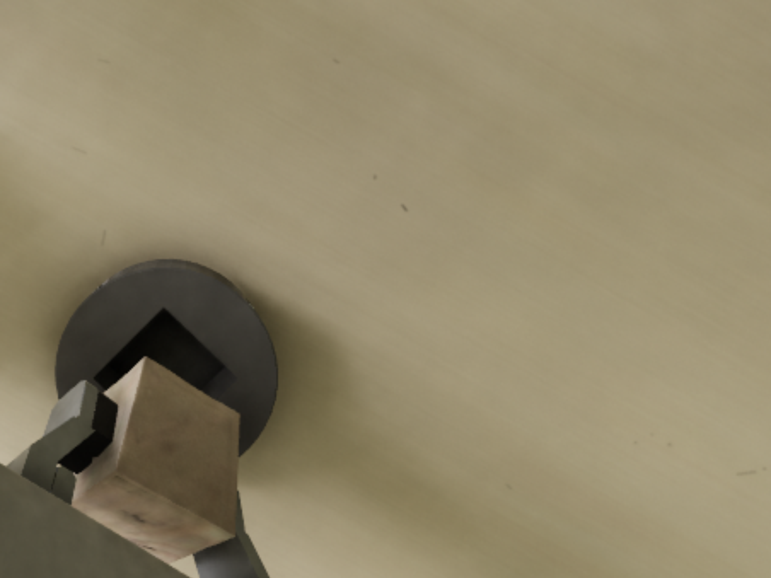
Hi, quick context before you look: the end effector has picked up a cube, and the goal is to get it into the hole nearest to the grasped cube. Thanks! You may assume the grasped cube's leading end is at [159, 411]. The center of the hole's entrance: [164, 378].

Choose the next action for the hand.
Swing the cube's rear end 4 deg right and 29 deg toward the camera, pivoting on its leading end. Turn it 5 deg clockwise, as seen from its rear end. Then guide it straight in.

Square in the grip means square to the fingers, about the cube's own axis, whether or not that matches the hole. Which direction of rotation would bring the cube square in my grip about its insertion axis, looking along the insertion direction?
Clockwise

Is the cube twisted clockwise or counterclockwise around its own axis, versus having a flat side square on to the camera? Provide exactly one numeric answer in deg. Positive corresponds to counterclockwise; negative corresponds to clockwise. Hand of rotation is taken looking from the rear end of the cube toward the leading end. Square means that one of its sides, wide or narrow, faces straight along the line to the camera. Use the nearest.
-28

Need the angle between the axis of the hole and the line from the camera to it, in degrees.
21

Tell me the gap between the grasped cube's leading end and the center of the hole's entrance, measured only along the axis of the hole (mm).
29.6

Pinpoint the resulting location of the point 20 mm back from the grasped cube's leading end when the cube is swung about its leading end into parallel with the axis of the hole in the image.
[156, 439]

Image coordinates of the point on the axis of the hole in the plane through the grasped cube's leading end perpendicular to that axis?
[161, 409]

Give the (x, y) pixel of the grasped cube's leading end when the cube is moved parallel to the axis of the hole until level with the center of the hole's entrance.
[163, 379]
